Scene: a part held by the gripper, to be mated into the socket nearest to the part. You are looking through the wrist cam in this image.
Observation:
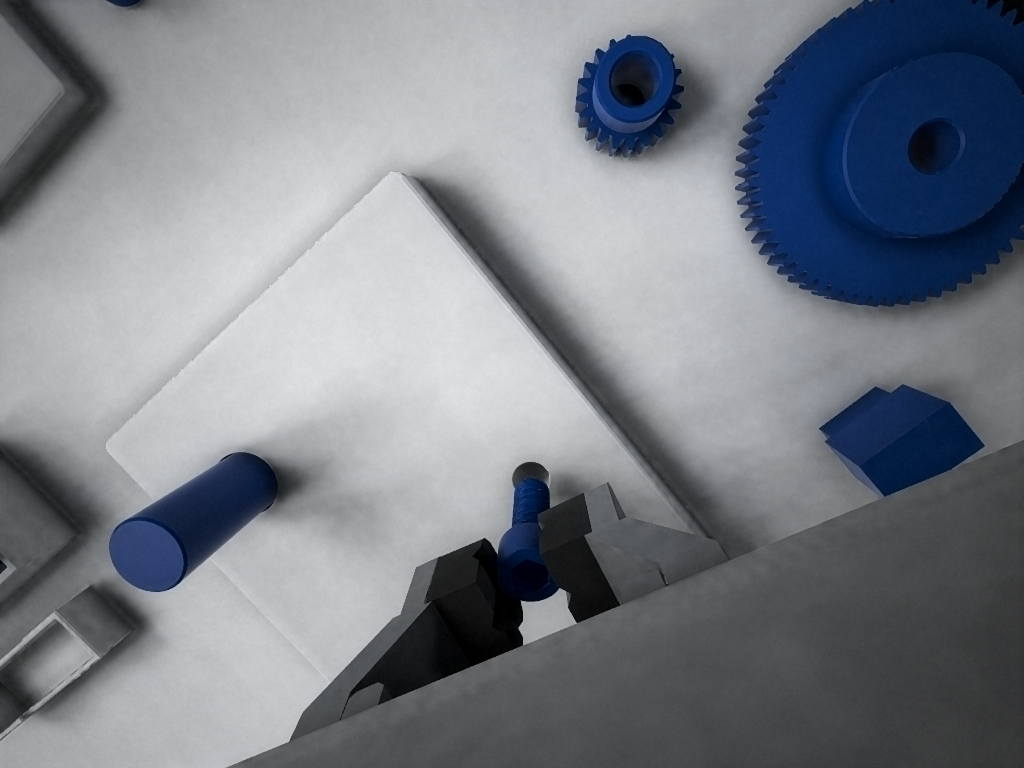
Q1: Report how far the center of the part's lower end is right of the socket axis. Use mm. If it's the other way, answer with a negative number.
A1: 0.6
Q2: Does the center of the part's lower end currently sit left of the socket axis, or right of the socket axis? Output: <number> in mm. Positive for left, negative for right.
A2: -0.6
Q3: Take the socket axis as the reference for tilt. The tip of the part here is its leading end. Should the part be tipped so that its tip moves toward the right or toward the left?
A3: Its tip should move toward the right.
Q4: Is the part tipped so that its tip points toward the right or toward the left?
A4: Its tip points toward the left.
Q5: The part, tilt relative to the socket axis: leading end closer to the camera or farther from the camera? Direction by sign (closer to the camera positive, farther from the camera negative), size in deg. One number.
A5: 9
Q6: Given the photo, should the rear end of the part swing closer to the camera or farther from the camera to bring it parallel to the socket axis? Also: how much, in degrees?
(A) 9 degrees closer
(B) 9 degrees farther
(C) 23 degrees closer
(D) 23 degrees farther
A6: A
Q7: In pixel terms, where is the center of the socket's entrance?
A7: (531, 479)
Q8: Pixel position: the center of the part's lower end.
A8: (532, 492)
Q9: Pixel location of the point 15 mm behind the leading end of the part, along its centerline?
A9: (531, 532)
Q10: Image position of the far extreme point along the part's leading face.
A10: (529, 506)
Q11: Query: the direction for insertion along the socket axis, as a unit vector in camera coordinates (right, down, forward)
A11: [0.09, -0.23, 0.97]
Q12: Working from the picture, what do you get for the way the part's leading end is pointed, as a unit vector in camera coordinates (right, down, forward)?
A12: [0.05, -0.38, 0.93]
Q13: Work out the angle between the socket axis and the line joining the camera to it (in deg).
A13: 23
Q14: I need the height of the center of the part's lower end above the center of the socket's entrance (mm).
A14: 7.0
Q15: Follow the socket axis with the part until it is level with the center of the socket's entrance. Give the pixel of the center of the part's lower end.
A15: (533, 480)
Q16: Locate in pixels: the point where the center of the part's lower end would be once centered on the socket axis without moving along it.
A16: (529, 491)
